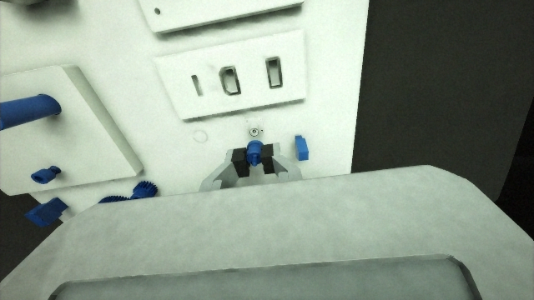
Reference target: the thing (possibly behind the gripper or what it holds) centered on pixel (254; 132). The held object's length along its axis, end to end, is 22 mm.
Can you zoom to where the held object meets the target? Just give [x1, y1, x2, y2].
[210, 90, 310, 190]
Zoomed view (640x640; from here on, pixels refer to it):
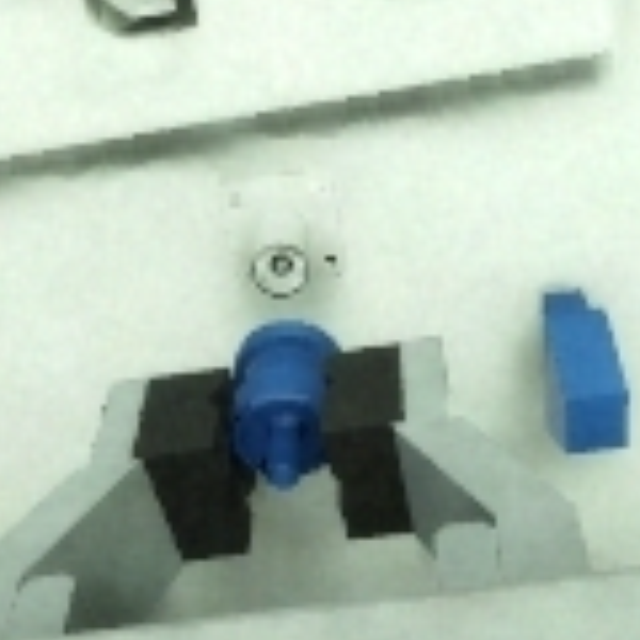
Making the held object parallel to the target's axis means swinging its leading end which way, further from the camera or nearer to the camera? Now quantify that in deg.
Further, 8°
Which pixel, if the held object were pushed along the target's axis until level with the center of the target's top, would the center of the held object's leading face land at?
(293, 311)
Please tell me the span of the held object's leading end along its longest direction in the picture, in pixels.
111 px
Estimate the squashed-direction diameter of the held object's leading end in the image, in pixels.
87 px
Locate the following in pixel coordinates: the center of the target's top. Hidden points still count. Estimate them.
(280, 271)
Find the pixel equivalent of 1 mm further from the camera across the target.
6.4
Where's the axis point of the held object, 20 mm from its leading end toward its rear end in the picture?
(283, 465)
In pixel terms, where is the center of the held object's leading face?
(290, 363)
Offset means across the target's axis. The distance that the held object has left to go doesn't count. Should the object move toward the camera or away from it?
toward
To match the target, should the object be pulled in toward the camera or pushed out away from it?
Pulled in
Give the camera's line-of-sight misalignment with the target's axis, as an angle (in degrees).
24°
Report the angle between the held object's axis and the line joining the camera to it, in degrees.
37°
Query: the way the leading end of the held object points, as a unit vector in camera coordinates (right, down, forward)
[-0.01, -0.62, 0.78]
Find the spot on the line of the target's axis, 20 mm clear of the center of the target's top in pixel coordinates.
(275, 335)
